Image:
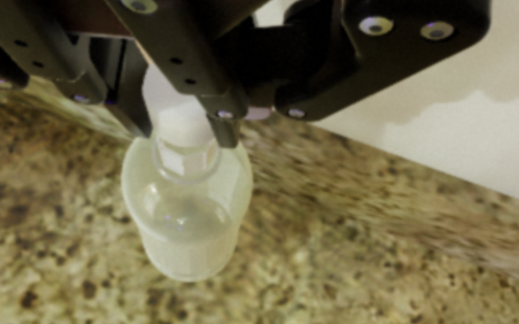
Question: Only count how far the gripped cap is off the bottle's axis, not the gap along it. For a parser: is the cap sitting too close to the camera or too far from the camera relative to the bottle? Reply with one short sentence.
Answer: It is too far from the camera.
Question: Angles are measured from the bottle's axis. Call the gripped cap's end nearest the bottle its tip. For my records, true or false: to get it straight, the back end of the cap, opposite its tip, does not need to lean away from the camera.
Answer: True
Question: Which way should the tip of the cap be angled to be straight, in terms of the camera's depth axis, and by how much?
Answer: Away from the camera, 5.1°
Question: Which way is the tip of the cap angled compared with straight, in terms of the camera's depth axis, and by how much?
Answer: Toward the camera, 5.1°
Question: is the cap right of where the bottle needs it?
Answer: yes
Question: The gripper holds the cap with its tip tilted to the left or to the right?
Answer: The tip is tilted to the right.
